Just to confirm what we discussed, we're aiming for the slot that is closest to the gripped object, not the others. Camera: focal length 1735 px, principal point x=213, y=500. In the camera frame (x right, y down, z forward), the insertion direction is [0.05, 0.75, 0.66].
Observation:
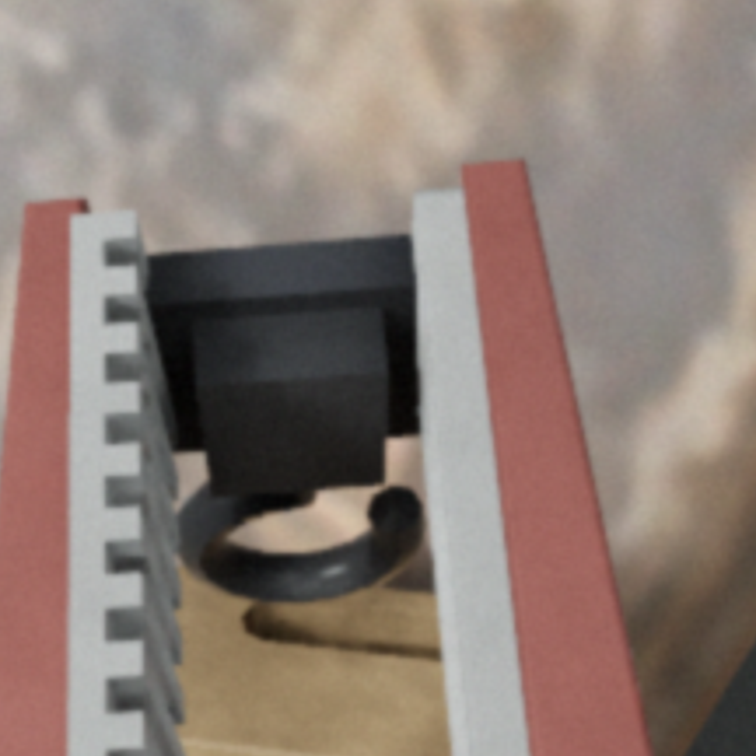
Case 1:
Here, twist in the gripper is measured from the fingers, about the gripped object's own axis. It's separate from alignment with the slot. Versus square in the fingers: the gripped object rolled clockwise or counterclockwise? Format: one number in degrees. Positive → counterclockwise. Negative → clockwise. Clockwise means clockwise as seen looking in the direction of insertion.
0.9
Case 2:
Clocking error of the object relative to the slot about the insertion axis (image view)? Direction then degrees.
CCW 13.1 deg
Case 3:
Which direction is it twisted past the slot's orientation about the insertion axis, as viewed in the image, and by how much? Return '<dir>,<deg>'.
counterclockwise,13.1
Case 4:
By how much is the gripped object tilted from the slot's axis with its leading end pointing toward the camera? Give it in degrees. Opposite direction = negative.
-18.7
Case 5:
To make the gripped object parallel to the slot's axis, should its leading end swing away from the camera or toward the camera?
toward
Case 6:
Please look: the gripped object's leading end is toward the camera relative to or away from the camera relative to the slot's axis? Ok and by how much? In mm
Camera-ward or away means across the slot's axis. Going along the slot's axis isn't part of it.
toward, 0.2 mm
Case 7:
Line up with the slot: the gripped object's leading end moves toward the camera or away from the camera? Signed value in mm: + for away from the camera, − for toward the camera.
0.2
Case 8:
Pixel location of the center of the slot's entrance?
x=361, y=630
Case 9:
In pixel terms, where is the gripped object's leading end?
x=301, y=590
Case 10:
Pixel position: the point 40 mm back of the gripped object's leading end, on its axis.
x=286, y=311
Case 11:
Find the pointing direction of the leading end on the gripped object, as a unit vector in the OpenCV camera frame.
[0.07, 0.49, 0.87]
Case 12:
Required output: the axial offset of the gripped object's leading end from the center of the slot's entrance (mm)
5.2 mm
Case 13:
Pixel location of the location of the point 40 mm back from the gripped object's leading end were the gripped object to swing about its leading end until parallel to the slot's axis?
x=291, y=178
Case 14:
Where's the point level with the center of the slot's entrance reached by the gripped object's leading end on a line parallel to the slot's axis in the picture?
x=302, y=632
